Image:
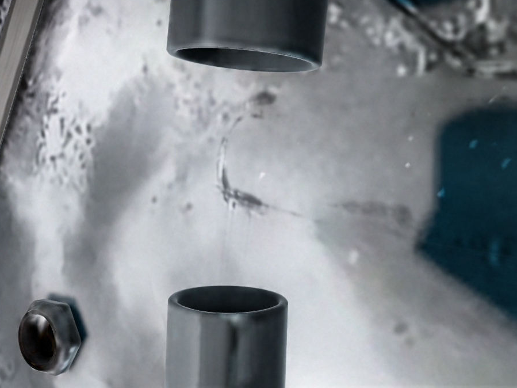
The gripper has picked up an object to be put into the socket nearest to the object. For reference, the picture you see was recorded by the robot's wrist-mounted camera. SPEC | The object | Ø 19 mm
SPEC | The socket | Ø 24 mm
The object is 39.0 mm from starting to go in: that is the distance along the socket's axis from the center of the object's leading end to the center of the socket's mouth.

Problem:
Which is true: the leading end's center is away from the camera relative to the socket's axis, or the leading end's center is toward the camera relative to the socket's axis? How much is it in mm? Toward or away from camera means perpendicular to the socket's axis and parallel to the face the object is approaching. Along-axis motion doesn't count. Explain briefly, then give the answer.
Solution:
Leading end at [228, 296], socket at [243, 60]
Gap along the axis ≈ 39.0 mm
Pushed straight in, it lands at [252, 49]
Its miss has a component of 11.7 px toward the camera
Scale that way ≈ 0.88 px/mm
Offset = 11.7 / 0.88 = 13.3 mm
Answer: 13.3 mm toward
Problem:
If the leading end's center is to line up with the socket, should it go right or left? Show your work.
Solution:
Leading end at [228, 296], socket at [243, 60]
Gap along the axis ≈ 39.0 mm
Pushed straight in, it lands at [252, 49]
Its miss has a component of 7.3 px right
Scale that way ≈ 5.97 px/mm
Offset = 7.3 / 5.97 = 1.2 mm
Answer: Left
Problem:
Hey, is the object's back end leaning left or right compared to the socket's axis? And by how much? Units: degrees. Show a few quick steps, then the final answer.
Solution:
Leading end at [228, 296]
10 mm back along its center line: [226, 359]
If it were straight, that would be at [222, 357]
The difference has a component of 3.9 px right
At about 6.27 px/mm, that's 3.9 / 6.27 = 0.6 mm
Its back end leans asin(0.6 / 10) = 3° that way, so its leading end points left
Answer: 3° right
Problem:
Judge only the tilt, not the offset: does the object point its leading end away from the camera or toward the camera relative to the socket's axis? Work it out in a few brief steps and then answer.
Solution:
If it were straight, the object would be seen about 106° from end-on
It's seen about 102° from end-on
Its back end leans 106 - 102 = 4° toward the camera, so its leading end points away from the camera
Answer: Away
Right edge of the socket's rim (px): [311, 67]
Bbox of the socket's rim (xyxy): [176, 47, 311, 71]
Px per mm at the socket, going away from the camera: 0.8
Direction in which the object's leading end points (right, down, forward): [0.03, -1.00, 0.02]
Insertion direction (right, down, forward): [0.10, -0.99, -0.05]
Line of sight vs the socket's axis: 82°
